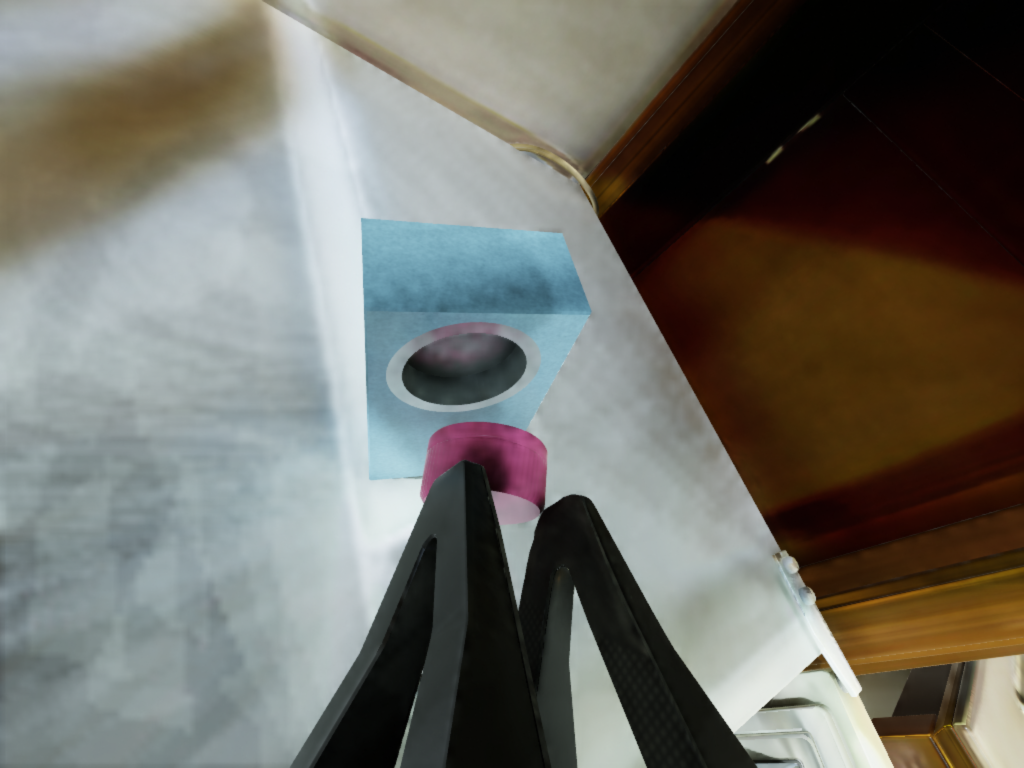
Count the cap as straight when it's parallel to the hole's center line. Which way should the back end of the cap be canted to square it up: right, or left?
It should be canted right.

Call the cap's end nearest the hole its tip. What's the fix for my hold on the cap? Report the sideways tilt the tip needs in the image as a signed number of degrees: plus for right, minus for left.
-15°

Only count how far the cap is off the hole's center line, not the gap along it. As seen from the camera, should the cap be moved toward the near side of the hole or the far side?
near

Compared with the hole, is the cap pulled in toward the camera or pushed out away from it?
Pushed out

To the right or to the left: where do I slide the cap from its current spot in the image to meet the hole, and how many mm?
To the left, 2.4 mm

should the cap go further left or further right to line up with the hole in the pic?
further left

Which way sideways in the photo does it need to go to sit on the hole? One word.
left
